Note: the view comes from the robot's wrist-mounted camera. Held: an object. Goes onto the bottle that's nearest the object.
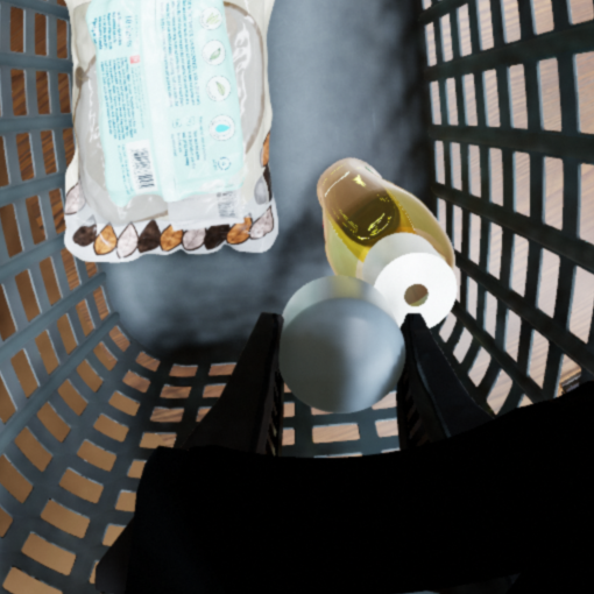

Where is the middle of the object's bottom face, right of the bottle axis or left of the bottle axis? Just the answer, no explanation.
left
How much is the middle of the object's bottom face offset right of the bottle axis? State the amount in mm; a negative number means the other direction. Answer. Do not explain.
-26.2
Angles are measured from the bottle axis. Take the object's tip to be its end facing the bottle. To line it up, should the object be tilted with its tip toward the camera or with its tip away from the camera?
Tilt it 5° with its tip toward the camera.
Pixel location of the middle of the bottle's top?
[416, 295]
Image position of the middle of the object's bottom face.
[337, 329]
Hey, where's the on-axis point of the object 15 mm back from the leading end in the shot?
[341, 350]
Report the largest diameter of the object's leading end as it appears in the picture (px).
113
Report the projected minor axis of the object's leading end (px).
103
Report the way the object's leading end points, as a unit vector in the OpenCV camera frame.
[-0.08, -0.14, 0.99]
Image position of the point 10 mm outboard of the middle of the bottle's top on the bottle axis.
[423, 308]
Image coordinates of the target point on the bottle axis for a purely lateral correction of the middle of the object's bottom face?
[421, 304]
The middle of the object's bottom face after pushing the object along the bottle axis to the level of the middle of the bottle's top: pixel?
[336, 319]
